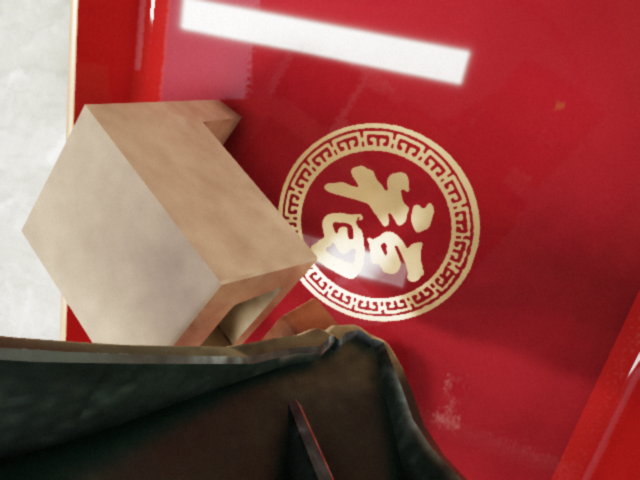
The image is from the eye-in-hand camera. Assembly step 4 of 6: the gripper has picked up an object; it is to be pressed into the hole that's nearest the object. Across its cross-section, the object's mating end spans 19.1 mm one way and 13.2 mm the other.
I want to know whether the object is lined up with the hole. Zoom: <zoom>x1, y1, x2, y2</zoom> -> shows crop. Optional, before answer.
<zoom>150, 180, 360, 390</zoom>
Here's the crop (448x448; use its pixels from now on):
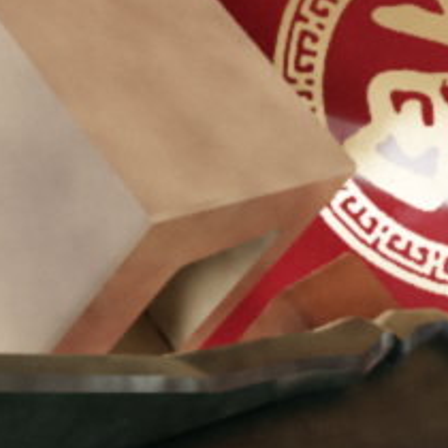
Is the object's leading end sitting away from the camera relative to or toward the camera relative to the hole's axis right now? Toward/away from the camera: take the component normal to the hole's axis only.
away
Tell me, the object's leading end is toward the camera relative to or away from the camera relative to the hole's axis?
away
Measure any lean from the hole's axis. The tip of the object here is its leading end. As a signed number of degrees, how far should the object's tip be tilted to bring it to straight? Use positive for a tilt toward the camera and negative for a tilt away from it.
+3.9°
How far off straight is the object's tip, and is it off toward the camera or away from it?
3.9°, away from the camera
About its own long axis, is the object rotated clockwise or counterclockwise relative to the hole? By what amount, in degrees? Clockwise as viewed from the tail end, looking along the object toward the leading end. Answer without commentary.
counterclockwise, 0.4°
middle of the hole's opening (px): (180, 310)
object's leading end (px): (268, 314)
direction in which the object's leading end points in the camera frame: [-0.62, -0.70, 0.35]
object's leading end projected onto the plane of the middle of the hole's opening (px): (246, 285)
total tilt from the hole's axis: 3.9°
